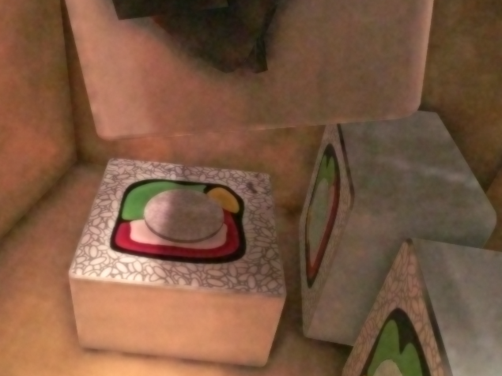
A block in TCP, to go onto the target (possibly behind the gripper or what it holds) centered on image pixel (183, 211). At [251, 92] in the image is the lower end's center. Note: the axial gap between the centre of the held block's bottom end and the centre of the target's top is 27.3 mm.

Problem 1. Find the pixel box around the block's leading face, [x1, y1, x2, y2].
[92, 49, 424, 151]
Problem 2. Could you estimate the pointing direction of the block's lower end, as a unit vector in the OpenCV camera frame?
[0.16, 0.86, 0.48]
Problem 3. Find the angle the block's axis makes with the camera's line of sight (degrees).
74
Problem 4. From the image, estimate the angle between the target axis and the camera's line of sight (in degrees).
51
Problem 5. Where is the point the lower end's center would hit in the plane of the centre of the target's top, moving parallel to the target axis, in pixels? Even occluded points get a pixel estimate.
[229, 228]
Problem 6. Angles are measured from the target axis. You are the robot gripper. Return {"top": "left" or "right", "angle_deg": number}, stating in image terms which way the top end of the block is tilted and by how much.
{"top": "left", "angle_deg": 12}
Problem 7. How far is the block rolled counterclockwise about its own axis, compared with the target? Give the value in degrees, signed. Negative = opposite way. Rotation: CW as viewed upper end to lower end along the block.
-6
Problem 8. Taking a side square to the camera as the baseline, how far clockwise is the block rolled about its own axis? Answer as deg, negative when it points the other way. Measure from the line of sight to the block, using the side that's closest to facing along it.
4
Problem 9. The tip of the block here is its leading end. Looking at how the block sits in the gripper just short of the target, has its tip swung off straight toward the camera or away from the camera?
Its tip has swung 8° toward the camera.
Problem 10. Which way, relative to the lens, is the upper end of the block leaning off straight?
Away from the lens
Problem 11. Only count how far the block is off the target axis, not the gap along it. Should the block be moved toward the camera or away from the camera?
away from the camera
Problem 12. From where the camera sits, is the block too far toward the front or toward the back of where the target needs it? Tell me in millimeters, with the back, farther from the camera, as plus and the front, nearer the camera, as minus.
-3 mm
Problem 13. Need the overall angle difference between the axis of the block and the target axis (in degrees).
14
